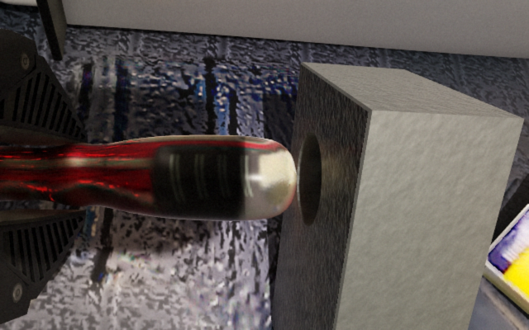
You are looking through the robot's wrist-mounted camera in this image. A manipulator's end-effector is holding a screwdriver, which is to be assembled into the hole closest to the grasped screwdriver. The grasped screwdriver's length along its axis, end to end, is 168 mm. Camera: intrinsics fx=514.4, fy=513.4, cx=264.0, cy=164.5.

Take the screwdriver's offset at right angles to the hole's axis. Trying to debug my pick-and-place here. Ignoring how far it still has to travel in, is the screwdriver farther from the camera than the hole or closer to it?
Farther
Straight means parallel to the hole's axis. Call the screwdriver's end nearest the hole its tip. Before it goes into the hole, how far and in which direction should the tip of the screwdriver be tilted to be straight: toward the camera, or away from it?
13° away from the camera
